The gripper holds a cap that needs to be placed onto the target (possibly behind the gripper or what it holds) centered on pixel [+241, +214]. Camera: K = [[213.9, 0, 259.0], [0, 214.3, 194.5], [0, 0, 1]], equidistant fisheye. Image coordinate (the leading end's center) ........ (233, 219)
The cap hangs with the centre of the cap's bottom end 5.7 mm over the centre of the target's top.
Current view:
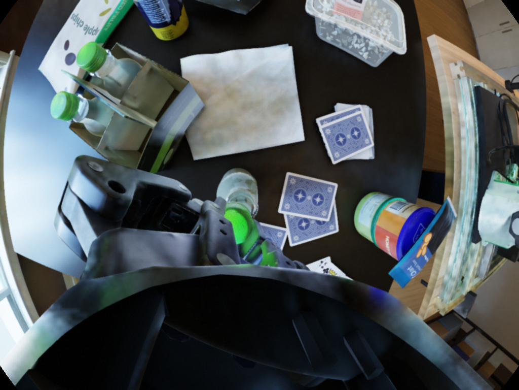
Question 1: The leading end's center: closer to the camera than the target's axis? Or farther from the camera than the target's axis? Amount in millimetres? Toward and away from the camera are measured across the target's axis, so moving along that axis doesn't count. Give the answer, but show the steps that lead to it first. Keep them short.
Leading end at (233, 219), target at (241, 214)
Gap along the axis ≈ 5.7 mm
Pushed straight on, it lands at (233, 216)
Its miss has a component of 2.4 px farther from the camera
Scale that way ≈ 1.3 px/mm
Offset = 2.4 / 1.3 = 1.8 mm
So: Farther, 1.8 mm

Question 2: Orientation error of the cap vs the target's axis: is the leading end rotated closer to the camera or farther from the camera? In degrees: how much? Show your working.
Leading end at (233, 219)
10 mm back along its center line: (233, 223)
If it were straight, that would be at (233, 223)
The difference has a component of 0.1 px closer to the camera
At about 1.42 px/mm, that's 0.1 / 1.42 = 0.1 mm
Its rear end leans asin(0.1 / 10) = 1° that way, so its leading end points farther from the camera
So: Farther, 1°

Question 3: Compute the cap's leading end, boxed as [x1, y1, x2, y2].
[215, 201, 251, 236]

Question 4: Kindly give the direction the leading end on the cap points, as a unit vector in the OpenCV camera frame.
[-0.13, -0.17, 0.98]

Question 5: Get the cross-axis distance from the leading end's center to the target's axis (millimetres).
6.5 mm
